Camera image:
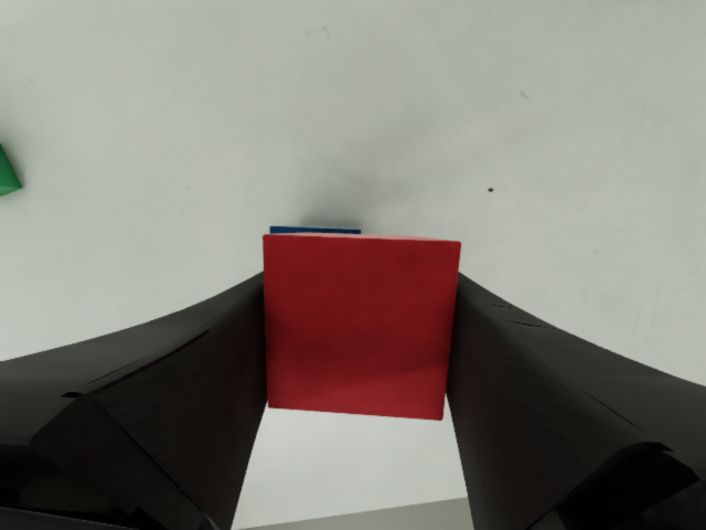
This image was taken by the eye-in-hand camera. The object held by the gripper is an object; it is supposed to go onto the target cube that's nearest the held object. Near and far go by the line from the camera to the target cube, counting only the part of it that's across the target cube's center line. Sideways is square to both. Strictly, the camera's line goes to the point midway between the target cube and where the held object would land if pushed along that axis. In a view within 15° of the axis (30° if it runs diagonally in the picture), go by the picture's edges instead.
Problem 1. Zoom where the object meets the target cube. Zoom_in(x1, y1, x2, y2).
zoom_in(180, 140, 510, 470)
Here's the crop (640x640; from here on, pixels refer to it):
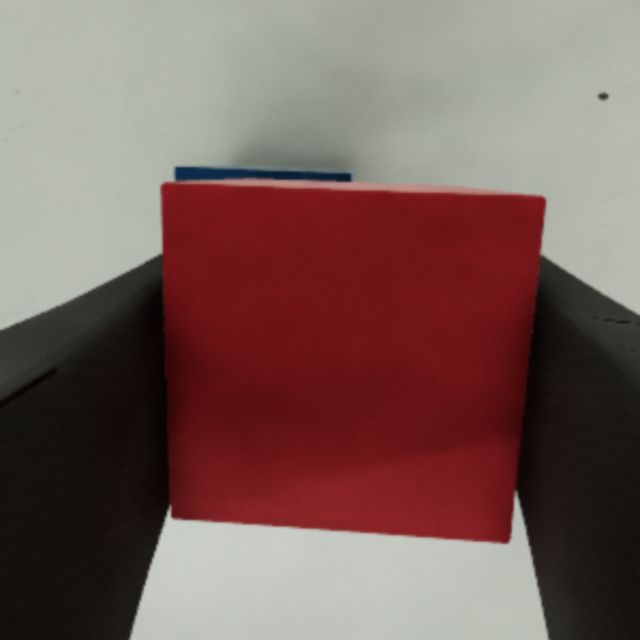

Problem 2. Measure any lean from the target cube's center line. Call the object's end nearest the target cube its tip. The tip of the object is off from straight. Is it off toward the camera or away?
away
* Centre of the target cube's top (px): (261, 257)
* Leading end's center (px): (349, 283)
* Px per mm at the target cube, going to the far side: 3.4
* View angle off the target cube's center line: 18°
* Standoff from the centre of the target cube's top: 15.8 mm
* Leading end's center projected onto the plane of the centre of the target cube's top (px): (351, 268)
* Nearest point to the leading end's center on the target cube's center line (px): (246, 271)
